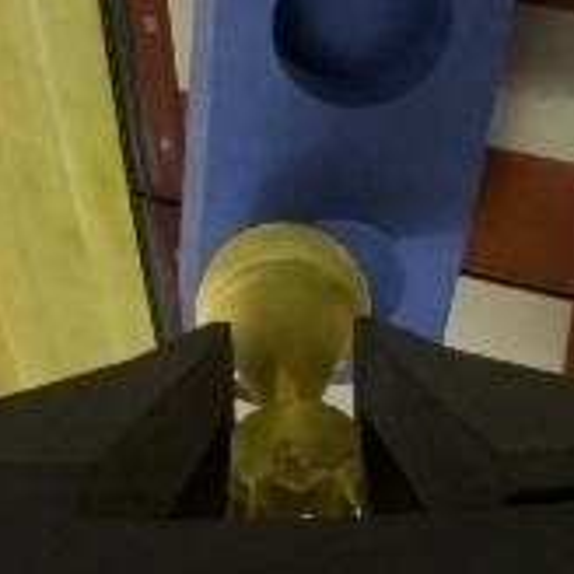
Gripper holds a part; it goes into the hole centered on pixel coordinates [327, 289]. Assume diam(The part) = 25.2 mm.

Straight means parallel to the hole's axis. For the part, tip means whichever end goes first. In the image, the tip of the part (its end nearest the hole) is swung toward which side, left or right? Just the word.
right

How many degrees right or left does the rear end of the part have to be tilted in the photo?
6° right.

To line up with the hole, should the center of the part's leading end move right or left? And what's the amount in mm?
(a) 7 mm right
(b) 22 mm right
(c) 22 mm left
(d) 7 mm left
a

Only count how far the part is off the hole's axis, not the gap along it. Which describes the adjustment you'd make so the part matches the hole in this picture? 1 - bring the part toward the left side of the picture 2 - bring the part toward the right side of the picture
2

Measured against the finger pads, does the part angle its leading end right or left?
Left

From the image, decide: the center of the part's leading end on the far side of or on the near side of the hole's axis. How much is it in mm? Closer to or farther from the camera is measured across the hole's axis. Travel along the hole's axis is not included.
17 mm to the near side

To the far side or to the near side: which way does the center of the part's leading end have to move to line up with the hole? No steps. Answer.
Far side

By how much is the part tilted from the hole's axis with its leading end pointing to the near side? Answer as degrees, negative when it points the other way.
+1
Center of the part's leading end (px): [280, 283]
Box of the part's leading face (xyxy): [202, 218, 357, 342]
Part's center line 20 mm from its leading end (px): [288, 374]
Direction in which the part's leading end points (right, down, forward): [-0.04, -0.54, 0.84]
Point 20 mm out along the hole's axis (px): [351, 362]
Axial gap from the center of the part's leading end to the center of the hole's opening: 17 mm
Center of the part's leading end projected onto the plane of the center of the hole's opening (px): [264, 224]
